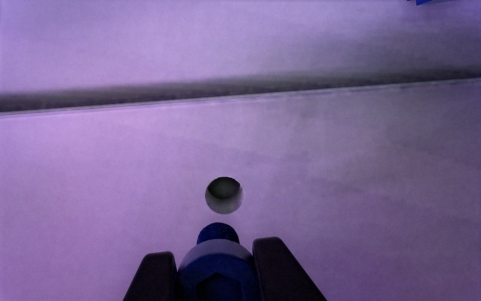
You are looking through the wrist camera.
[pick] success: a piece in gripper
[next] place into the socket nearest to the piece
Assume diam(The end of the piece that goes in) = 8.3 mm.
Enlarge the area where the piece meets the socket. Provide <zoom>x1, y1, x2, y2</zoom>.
<zoom>140, 101, 340, 301</zoom>
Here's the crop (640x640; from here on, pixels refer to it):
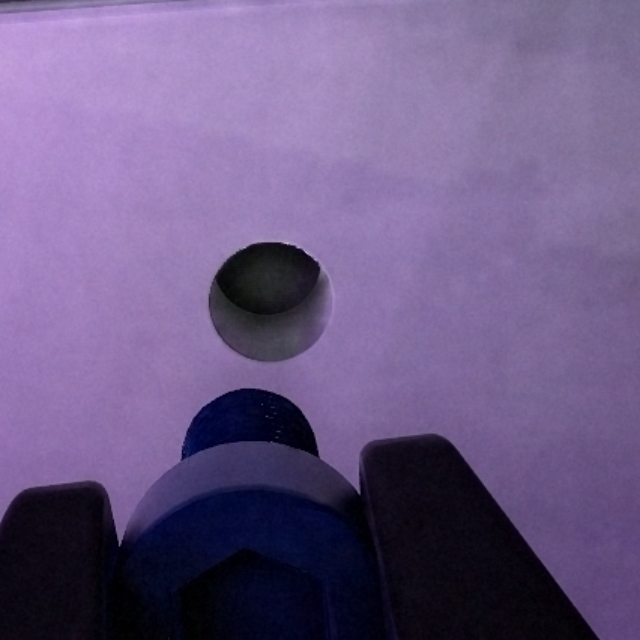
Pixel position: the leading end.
(249, 452)
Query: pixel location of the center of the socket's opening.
(270, 302)
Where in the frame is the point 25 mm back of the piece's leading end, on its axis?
(246, 597)
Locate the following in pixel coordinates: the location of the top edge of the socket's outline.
(270, 242)
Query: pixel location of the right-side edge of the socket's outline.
(331, 301)
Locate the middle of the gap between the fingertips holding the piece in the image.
(218, 525)
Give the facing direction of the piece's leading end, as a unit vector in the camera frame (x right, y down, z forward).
[-0.04, -0.08, 1.00]
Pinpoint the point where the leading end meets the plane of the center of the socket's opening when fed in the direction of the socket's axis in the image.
(246, 353)
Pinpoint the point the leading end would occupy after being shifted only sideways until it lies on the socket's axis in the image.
(280, 390)
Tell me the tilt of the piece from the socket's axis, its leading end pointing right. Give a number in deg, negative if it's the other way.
1
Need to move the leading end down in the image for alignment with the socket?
no
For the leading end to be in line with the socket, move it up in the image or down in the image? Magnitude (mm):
up, 3.9 mm
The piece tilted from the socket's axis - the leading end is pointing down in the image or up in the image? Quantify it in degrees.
down, 4°
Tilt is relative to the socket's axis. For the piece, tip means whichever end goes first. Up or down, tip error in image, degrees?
Down 4°
